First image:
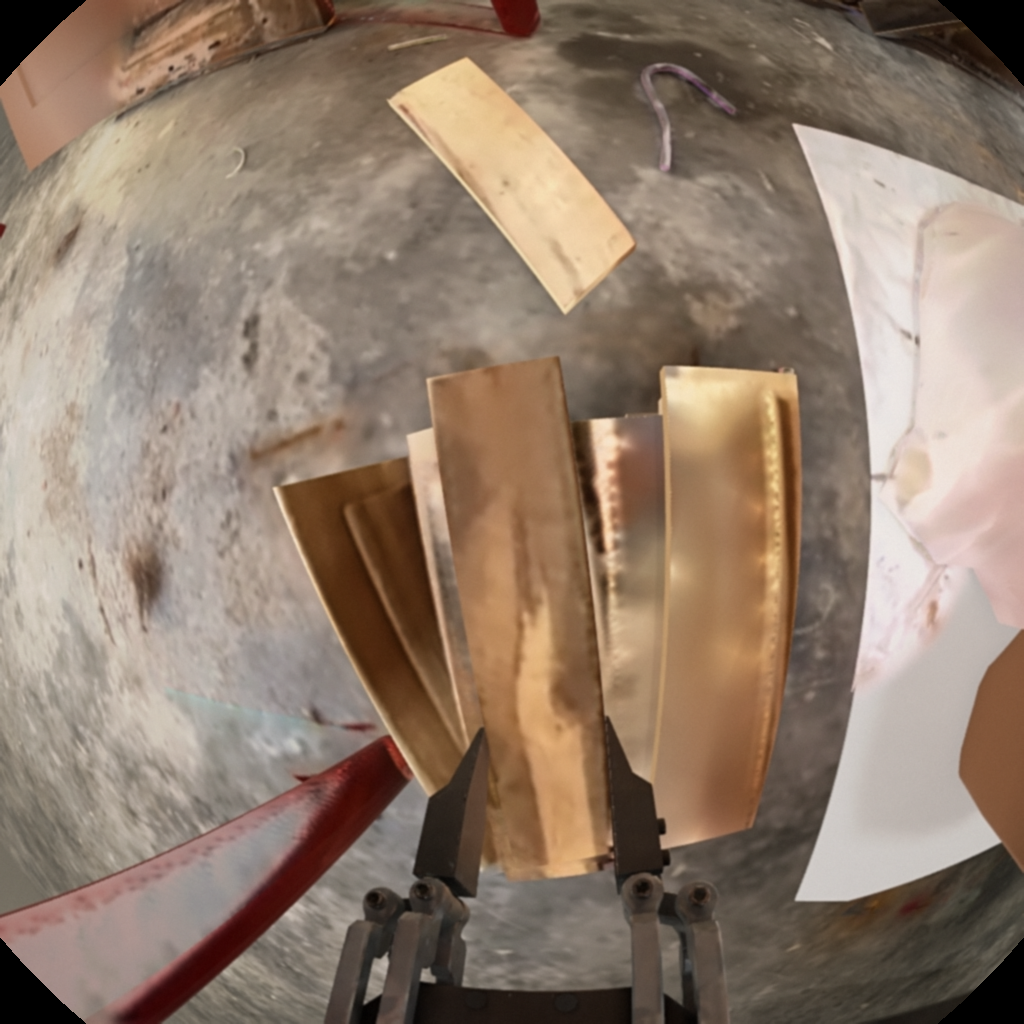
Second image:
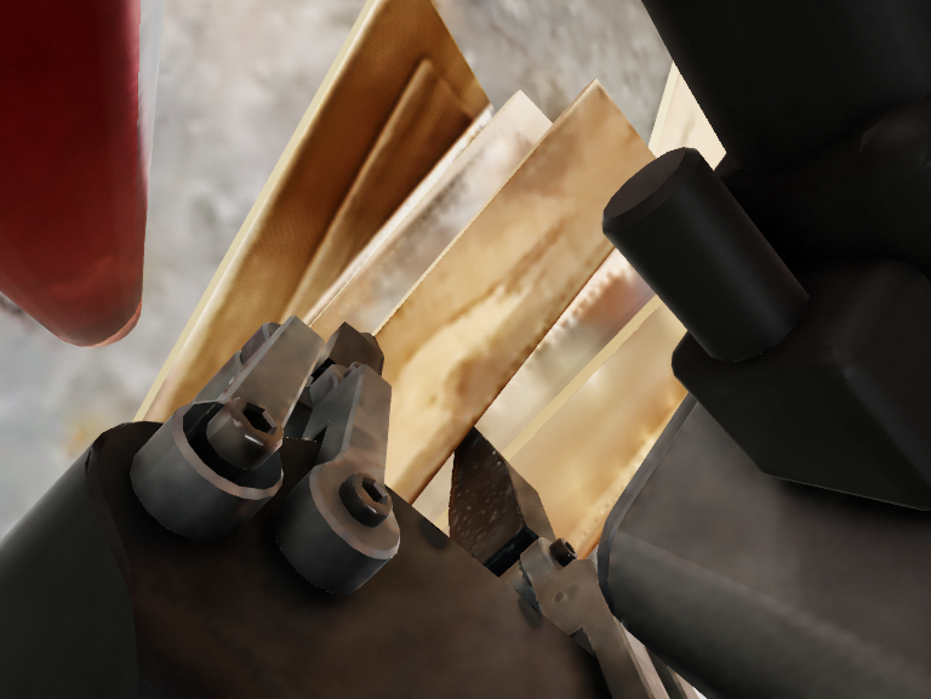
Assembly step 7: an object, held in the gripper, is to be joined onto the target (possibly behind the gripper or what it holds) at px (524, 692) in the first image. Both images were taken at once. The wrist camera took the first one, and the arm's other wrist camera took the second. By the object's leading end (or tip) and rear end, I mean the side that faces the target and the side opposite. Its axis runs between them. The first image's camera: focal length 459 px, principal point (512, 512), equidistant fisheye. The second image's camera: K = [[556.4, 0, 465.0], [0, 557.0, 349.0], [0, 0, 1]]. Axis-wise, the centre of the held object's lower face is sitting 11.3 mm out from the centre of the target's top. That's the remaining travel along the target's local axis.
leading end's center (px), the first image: (539, 645)
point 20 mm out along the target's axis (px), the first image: (517, 716)
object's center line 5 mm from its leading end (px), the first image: (538, 650)
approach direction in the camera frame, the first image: [0.15, -0.04, 0.99]
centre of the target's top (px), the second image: (395, 355)
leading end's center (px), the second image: (471, 324)
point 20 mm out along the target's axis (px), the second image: (413, 355)
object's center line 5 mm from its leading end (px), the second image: (477, 323)
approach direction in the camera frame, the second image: [-0.38, 0.01, 0.93]
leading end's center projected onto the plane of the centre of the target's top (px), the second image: (458, 326)
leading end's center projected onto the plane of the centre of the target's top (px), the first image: (542, 635)

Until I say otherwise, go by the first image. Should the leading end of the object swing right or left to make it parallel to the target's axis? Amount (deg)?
left, 1°

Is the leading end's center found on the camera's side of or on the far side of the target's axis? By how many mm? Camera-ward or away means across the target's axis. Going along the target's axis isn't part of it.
camera's side, 23.9 mm

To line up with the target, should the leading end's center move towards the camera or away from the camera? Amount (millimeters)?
away, 23.9 mm

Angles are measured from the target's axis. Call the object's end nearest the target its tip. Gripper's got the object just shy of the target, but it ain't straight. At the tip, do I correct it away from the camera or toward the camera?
Toward

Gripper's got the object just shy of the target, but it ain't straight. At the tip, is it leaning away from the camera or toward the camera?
Away

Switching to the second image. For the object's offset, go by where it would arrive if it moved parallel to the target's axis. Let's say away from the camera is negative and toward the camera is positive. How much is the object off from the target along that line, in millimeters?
-22.5 mm
